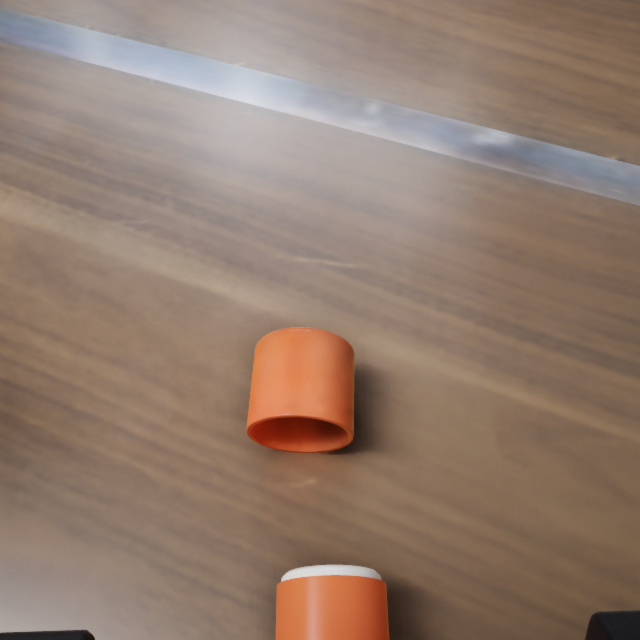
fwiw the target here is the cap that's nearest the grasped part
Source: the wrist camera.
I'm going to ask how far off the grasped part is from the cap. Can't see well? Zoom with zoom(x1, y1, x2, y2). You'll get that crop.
zoom(170, 320, 490, 640)
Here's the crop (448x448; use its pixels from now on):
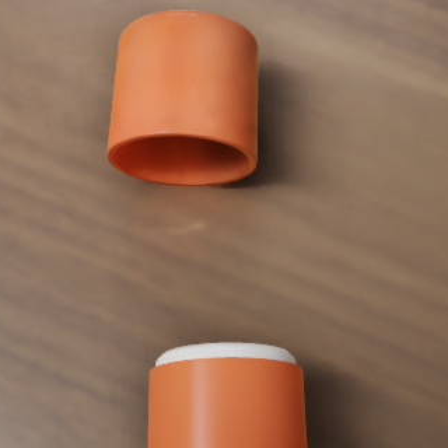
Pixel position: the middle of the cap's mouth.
(181,161)
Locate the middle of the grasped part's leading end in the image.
(225,356)
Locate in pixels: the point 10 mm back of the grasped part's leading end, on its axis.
(226,422)
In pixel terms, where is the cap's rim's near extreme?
(181,136)
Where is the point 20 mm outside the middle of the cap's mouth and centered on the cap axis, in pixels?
(175,272)
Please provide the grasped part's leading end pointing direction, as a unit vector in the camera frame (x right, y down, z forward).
[-0.01, -0.85, 0.52]
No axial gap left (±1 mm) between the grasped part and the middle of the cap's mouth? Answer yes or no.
no
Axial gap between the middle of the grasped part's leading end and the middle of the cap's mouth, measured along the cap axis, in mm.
33.2 mm
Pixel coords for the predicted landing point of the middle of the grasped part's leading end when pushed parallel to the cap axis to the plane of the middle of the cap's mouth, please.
(232,162)
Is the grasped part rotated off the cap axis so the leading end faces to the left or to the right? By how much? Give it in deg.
left, 3.0°
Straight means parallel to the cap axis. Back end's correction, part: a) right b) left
b
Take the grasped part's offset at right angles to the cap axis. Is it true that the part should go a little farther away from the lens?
Yes
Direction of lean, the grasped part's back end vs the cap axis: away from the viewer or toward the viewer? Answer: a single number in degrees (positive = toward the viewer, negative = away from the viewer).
+1.7
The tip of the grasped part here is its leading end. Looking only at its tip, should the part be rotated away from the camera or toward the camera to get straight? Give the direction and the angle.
Toward the camera, 1.7°
